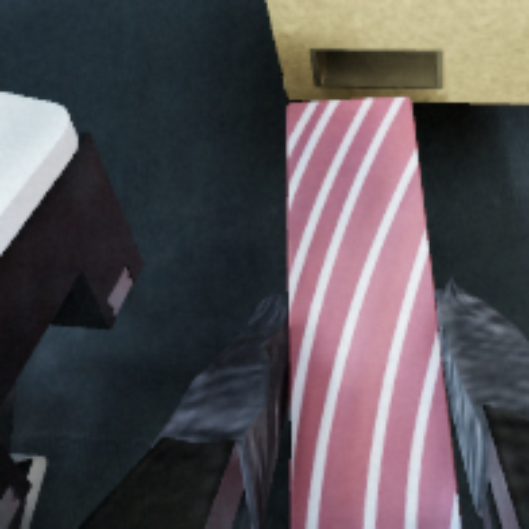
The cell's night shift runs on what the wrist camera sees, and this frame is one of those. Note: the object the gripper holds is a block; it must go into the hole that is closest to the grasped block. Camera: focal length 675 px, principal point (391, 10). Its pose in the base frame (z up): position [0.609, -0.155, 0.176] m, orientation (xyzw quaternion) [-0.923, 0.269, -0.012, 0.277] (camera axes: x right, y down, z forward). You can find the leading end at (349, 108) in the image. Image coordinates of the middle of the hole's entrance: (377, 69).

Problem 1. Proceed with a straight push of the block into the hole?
Not yet. Swing the block's tail end 11° left and 14° toward the camera, pivoting on its leading end. Twist it 4° counterclockwise, as seen from its tail end. Move the block 4.8 mm right and 0.8 mm away from the camera. Then slide it straight in.
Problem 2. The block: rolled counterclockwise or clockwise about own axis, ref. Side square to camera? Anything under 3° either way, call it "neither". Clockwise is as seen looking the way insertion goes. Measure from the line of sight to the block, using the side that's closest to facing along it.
neither
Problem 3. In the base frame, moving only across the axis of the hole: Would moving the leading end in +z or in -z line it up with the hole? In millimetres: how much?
1.8 mm -z
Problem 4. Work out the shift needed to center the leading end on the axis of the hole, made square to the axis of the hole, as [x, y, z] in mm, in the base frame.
[3.4, -2.9, -1.8]
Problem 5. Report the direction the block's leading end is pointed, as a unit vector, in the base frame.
[0.42, 0.91, -0.05]
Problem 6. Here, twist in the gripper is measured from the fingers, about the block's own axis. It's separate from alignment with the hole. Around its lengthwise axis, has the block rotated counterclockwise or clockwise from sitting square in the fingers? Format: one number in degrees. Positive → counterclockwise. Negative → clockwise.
-3
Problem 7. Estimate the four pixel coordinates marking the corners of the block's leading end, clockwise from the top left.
(286, 101), (410, 93), (408, 114), (290, 122)
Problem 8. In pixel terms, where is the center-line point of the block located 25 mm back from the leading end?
(357, 228)
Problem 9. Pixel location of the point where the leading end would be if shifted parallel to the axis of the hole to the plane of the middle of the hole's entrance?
(356, 63)
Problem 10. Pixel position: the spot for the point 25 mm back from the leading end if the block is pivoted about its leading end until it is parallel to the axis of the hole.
(332, 212)
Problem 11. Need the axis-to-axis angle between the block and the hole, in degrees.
18
